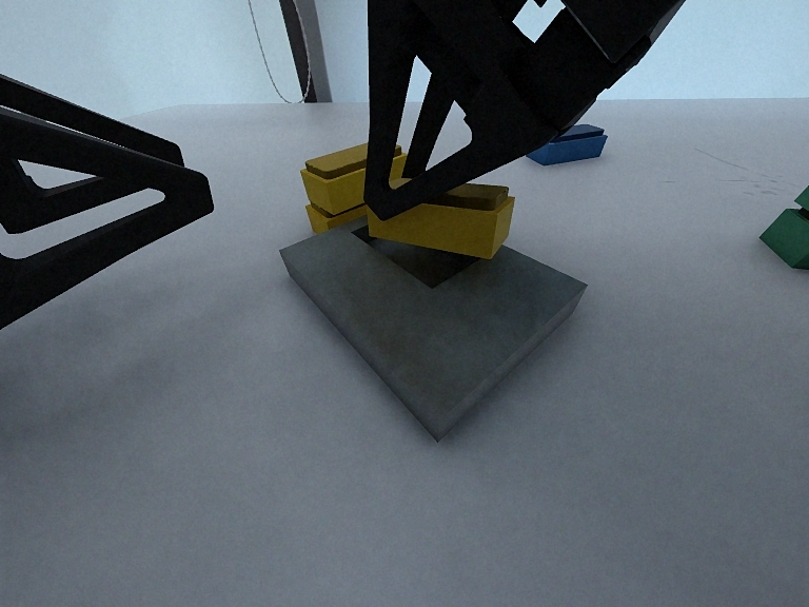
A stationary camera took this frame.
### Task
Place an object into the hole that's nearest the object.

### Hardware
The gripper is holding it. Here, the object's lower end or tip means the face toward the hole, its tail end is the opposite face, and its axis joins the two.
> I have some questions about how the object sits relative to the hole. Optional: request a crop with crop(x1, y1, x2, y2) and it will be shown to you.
crop(240, 60, 590, 410)
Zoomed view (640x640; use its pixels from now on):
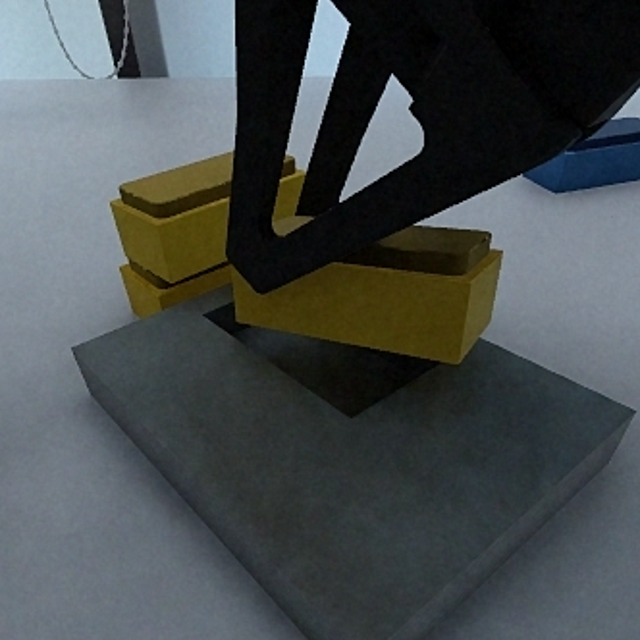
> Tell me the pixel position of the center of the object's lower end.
[361, 322]
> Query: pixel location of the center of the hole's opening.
[315, 335]
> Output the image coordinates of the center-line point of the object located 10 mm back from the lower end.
[362, 286]
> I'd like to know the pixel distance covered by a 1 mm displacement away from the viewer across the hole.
1.8
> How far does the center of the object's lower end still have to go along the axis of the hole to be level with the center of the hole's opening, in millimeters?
7 mm
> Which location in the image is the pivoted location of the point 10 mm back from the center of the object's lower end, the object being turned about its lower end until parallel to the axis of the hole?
[362, 289]
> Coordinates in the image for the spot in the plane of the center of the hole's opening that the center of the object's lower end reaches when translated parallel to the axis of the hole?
[360, 342]
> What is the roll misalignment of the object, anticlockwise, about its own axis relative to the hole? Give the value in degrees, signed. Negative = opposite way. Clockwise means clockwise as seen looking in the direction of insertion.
21
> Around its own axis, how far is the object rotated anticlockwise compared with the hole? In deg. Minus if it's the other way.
21
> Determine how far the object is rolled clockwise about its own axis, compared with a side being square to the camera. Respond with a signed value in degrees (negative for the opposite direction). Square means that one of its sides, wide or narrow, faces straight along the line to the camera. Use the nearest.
24
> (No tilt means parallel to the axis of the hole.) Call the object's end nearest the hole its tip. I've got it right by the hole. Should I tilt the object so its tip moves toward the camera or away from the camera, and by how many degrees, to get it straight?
Tip away from the camera, 11°
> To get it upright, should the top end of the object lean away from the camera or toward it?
toward
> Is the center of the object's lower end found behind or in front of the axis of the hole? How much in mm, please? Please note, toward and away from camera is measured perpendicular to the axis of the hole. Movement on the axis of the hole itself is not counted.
in front, 4 mm
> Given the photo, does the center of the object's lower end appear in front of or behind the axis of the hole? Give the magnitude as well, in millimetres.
in front, 4 mm
